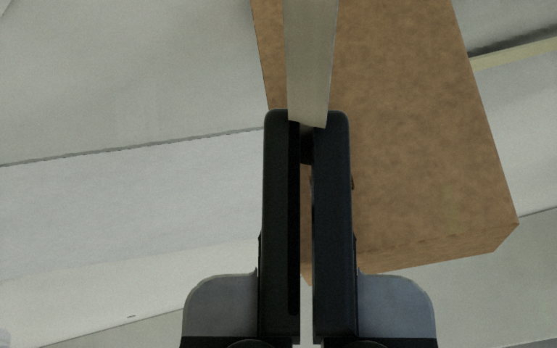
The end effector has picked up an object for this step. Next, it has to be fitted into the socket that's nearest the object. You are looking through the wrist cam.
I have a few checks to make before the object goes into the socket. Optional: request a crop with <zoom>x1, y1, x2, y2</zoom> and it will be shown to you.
<zoom>210, 70, 390, 250</zoom>
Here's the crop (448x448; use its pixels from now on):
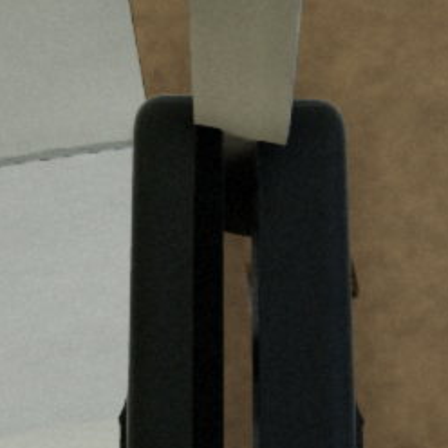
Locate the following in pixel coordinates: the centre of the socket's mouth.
(299, 280)
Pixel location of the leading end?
(239, 228)
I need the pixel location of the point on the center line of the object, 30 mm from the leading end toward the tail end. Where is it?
(243, 71)
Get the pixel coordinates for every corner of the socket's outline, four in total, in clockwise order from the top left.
(240, 264), (348, 242), (360, 296), (250, 318)
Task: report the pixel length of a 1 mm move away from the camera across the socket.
9.7
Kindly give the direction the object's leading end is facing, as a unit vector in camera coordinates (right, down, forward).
[0.03, 0.32, 0.95]
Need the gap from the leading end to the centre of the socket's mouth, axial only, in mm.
23.6 mm
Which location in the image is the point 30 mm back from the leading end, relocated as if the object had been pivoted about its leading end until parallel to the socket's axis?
(190, 70)
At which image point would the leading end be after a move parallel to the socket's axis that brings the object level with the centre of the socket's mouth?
(264, 310)
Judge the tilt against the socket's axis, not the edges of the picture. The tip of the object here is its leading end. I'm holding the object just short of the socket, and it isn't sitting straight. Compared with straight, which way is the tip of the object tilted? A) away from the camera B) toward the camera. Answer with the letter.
A
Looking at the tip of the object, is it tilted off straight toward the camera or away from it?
Away
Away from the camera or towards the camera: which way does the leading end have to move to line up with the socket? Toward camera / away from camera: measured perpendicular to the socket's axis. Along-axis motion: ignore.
Away
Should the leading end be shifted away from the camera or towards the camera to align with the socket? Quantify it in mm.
Away, 2.1 mm
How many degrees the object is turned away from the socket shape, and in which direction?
22° clockwise
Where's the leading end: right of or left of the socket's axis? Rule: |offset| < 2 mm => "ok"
Left
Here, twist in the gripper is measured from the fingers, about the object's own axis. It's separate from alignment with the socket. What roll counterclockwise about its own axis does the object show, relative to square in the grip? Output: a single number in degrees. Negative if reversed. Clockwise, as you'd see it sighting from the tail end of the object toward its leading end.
-12
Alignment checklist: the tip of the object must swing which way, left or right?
right
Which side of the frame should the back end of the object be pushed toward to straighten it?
Left
